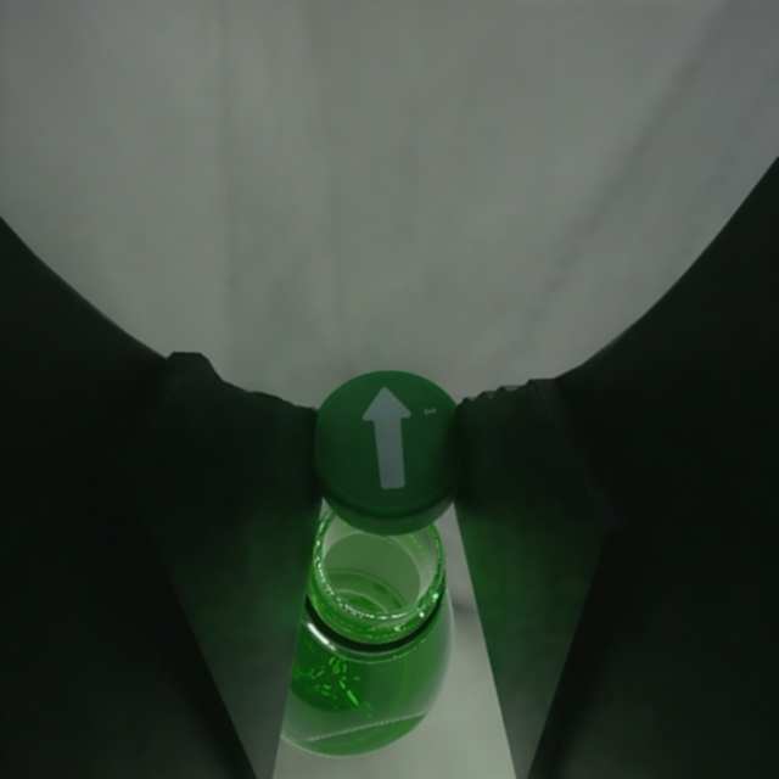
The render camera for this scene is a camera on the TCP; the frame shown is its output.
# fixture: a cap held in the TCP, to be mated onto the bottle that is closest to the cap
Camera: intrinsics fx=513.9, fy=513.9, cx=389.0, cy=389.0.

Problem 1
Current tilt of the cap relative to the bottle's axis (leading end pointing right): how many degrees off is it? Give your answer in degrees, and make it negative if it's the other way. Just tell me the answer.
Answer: 6

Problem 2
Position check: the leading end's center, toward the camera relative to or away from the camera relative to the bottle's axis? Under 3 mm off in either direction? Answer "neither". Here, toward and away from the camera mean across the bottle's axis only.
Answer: away

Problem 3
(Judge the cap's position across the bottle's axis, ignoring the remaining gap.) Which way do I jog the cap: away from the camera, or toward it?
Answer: toward

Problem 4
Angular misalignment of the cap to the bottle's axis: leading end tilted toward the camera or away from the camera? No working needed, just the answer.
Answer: away

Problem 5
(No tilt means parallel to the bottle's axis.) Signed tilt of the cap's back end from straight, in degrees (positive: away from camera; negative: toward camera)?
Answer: -10°

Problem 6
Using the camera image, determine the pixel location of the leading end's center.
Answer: (389, 461)

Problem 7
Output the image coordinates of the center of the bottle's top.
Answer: (380, 551)

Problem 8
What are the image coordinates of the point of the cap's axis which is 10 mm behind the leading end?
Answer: (388, 442)

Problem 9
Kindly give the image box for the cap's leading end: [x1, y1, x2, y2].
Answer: [315, 396, 463, 536]

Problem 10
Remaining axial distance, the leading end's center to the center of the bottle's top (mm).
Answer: 3.6 mm

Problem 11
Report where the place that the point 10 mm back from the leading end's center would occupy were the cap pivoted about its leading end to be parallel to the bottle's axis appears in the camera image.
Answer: (397, 436)

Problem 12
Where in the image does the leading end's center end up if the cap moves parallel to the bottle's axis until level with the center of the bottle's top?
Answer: (387, 470)
